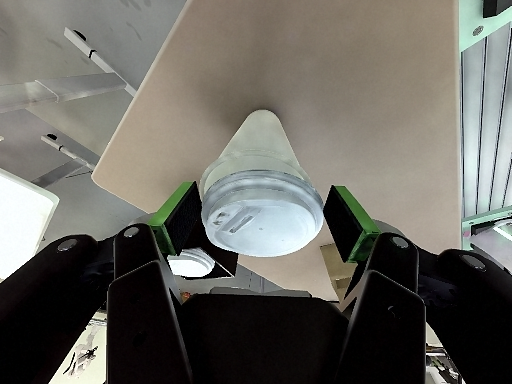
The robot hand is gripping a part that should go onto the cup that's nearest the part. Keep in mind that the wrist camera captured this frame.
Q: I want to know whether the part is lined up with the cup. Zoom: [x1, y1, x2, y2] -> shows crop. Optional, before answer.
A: [150, 30, 400, 280]
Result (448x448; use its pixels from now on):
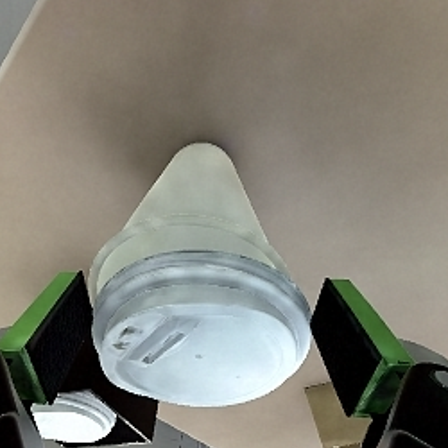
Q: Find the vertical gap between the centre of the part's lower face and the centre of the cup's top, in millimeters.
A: 7.6 mm
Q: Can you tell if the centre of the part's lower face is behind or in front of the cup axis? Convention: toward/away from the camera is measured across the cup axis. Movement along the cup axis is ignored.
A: behind
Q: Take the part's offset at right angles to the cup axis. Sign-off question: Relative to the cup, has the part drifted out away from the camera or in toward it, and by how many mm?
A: Out away from the camera, 7.8 mm
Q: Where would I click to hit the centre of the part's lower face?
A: (199, 337)
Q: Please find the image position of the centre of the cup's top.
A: (189, 311)
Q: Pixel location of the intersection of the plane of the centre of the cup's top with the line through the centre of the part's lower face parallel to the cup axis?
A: (200, 324)
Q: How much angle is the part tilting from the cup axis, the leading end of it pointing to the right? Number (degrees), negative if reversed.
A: -1
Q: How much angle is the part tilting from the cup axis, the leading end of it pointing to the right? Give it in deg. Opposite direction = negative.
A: -1
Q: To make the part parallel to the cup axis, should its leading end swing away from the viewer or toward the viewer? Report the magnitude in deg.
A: away, 1°
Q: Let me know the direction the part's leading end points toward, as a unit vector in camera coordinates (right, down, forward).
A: [0.05, -0.68, 0.73]
